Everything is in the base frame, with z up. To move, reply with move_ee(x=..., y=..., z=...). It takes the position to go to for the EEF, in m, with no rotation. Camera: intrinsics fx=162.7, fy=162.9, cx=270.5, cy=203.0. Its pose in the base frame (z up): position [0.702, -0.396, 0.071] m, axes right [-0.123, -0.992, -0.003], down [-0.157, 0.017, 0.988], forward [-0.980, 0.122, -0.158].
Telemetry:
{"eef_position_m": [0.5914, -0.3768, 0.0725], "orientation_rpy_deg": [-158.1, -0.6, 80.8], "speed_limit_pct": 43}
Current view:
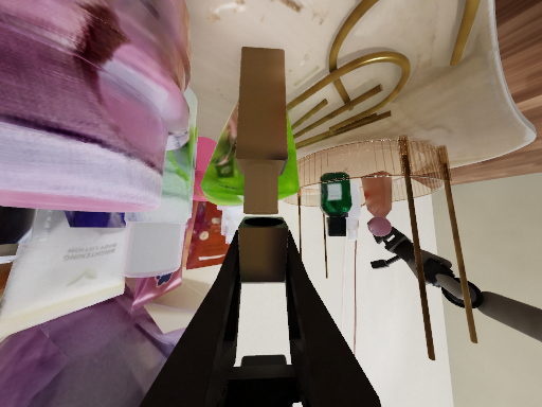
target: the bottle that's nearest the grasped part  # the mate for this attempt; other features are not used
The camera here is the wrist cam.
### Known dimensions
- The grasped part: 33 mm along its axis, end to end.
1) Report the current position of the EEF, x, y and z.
[0.5914, -0.3768, 0.0725]
